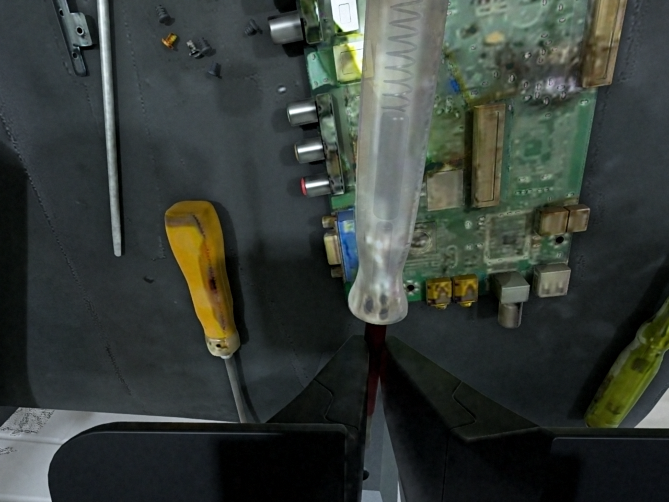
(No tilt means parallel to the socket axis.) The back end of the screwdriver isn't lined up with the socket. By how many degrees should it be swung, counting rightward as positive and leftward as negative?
-11°

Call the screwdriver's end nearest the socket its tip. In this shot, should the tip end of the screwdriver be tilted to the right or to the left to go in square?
It should be tilted to the right.

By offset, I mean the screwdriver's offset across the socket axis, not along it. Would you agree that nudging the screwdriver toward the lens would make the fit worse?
Yes

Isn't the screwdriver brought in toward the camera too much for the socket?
Yes

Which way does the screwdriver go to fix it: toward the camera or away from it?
Away from the camera, 0.8 mm.

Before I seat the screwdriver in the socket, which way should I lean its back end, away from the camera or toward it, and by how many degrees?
Away from the camera, by 8 degrees.

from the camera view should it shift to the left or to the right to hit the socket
to the left

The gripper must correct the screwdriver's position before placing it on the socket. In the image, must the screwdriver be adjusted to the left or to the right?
To the left
